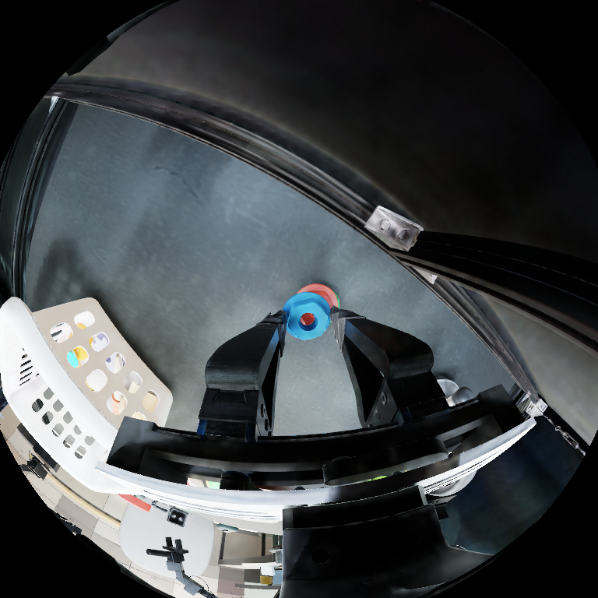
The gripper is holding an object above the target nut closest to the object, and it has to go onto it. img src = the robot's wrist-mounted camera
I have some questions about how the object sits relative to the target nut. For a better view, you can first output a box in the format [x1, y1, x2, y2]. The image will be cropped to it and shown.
[250, 270, 350, 370]
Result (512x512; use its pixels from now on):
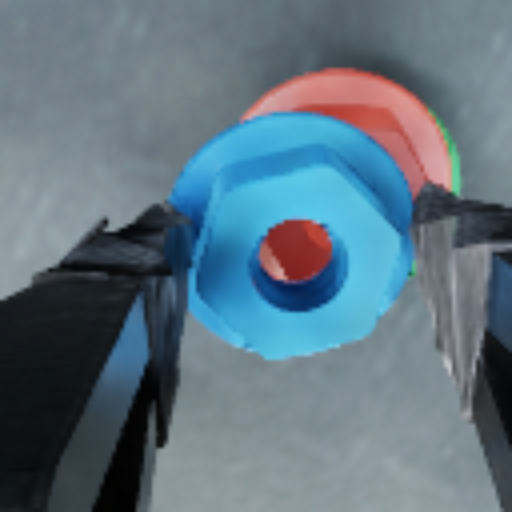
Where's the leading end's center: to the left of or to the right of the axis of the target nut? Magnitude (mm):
left, 8.2 mm
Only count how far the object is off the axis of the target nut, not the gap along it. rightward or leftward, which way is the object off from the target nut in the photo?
leftward
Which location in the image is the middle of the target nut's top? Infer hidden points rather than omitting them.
(346, 211)
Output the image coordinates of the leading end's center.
(290, 234)
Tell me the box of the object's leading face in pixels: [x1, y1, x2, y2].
[163, 110, 415, 350]
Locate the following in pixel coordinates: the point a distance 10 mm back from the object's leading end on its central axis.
(297, 258)
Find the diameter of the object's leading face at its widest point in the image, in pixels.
254 px
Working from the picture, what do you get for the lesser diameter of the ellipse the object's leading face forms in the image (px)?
240 px
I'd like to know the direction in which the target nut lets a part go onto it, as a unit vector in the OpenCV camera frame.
[-0.05, -0.31, 0.95]
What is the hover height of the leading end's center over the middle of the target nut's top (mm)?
3.3 mm
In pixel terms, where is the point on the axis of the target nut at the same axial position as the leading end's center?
(350, 220)
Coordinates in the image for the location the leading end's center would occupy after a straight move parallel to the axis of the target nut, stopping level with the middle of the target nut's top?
(288, 225)
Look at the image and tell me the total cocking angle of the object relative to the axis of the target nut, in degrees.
4.2°
